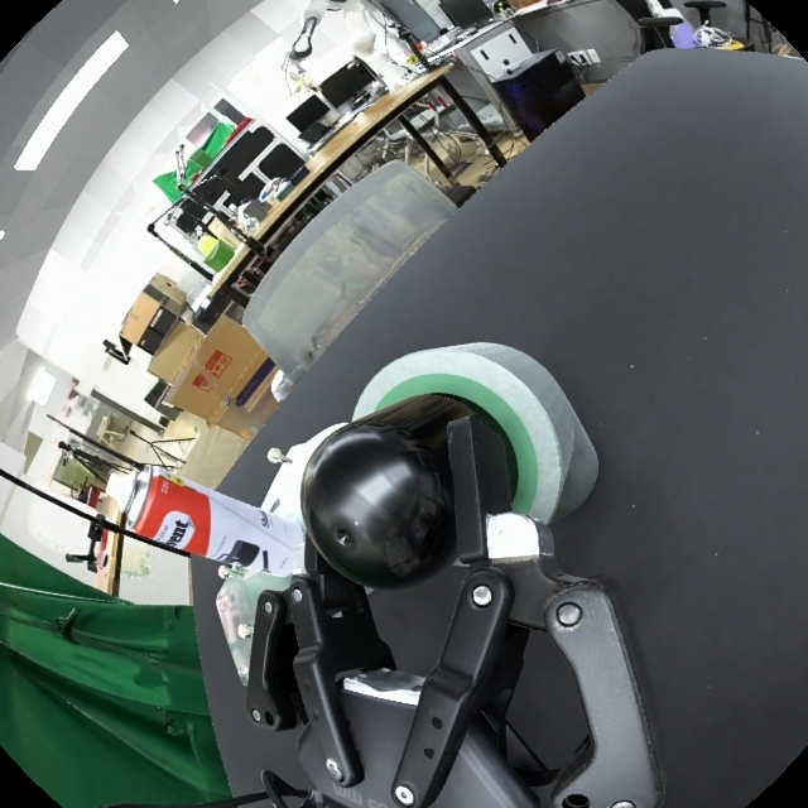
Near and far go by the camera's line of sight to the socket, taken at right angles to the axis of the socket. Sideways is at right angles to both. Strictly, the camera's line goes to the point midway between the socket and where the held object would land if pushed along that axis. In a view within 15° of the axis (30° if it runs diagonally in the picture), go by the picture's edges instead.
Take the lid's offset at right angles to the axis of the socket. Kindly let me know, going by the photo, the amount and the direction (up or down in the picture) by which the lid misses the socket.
Up, 3.1 mm
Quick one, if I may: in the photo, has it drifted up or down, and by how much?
Up, 3.1 mm
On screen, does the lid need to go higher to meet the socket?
No
